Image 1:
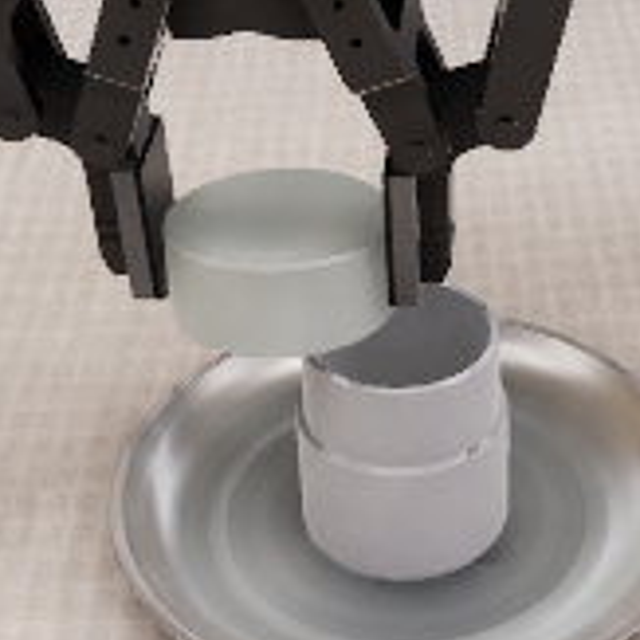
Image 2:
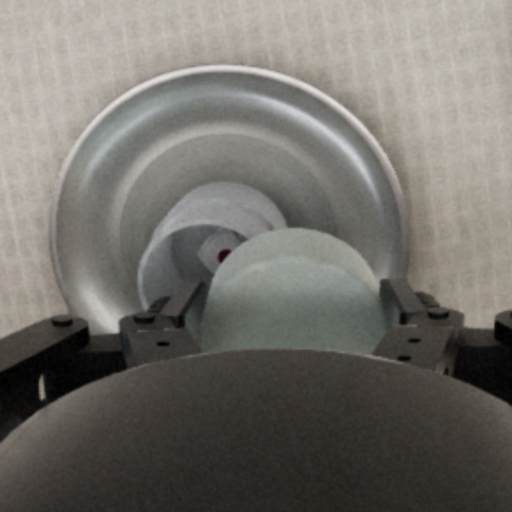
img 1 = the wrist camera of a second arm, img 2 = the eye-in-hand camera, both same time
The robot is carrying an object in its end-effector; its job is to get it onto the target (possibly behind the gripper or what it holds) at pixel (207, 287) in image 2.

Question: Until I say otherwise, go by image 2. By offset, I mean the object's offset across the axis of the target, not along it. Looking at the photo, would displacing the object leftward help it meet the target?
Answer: Yes
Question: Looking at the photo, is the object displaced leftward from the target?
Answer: No
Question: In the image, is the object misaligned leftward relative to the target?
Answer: No
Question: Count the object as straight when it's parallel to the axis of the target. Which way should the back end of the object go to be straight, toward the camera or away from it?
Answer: Toward the camera, by 6.0°.
